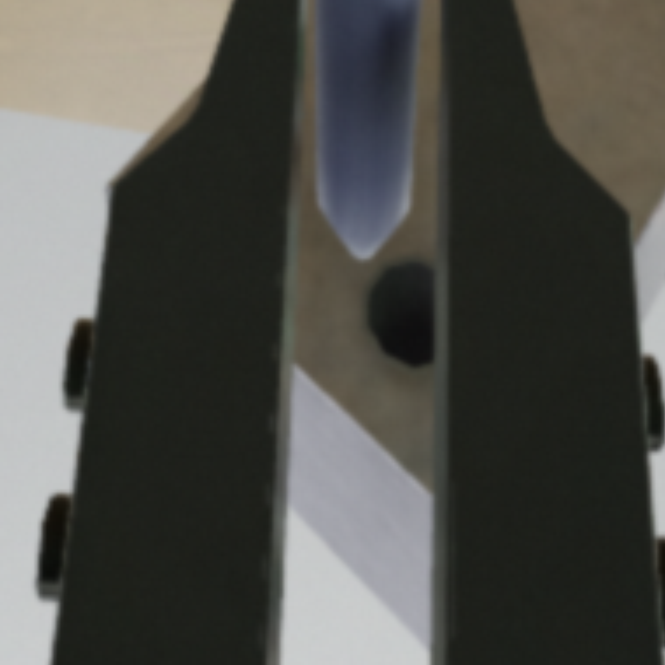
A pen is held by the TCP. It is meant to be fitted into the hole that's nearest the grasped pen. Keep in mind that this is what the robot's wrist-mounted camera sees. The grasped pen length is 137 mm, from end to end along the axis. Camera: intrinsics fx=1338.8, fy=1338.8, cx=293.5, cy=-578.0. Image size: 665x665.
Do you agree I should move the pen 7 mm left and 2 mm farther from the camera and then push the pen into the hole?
No. That move goes the wrong way. Move the pen 7 mm right and 2 mm farther from the camera. Then guide it straight in.

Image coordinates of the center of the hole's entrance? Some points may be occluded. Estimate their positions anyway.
(414, 312)

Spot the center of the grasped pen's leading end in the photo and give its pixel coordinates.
(362, 244)

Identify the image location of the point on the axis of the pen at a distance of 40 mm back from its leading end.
(367, 53)

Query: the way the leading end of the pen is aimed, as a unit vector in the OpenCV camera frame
[0.02, 0.84, 0.55]

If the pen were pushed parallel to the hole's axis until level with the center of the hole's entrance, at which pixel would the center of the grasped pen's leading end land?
(360, 326)

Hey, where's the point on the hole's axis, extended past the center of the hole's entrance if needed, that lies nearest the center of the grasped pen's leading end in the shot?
(420, 230)

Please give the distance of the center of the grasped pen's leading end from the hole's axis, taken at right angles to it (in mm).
7 mm
